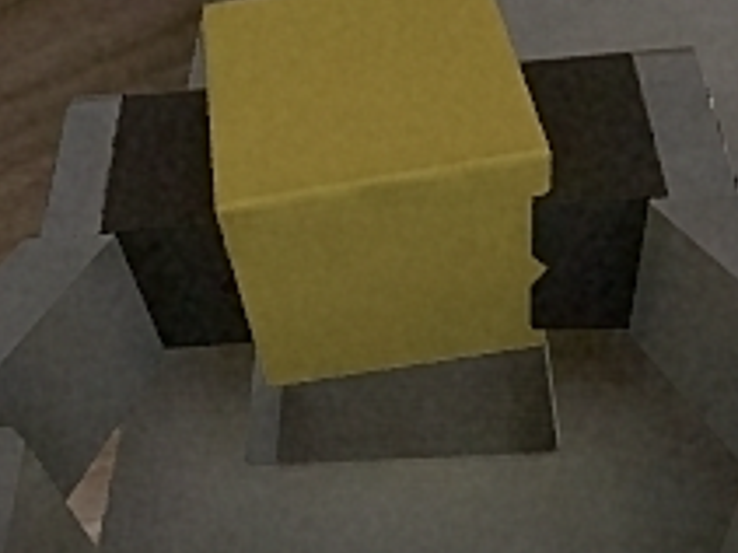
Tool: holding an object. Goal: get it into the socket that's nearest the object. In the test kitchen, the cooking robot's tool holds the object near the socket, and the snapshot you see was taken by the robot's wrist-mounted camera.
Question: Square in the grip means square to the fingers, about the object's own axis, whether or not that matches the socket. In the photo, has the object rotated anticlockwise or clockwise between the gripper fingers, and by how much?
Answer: It has rotated 7° anticlockwise between the fingers.
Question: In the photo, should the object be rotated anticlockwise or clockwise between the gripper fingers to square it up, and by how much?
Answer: It should be rotated 7° clockwise between the fingers.
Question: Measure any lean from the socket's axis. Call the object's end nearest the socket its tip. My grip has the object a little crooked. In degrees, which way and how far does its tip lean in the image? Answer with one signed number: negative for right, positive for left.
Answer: 3°
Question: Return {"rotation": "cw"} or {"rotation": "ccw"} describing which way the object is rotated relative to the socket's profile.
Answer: {"rotation": "ccw"}
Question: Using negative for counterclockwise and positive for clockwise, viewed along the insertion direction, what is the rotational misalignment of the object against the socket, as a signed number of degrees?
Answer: -8°
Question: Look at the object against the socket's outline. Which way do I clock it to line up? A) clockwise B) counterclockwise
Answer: A
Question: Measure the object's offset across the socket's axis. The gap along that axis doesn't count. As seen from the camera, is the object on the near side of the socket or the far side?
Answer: far
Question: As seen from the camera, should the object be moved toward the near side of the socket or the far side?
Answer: near
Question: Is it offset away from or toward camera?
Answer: Away
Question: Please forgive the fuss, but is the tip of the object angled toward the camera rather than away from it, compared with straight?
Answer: No
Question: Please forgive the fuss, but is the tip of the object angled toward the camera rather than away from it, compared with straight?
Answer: No
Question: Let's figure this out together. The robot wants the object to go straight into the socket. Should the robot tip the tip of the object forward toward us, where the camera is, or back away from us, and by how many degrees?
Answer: Forward toward us, 5 degrees.
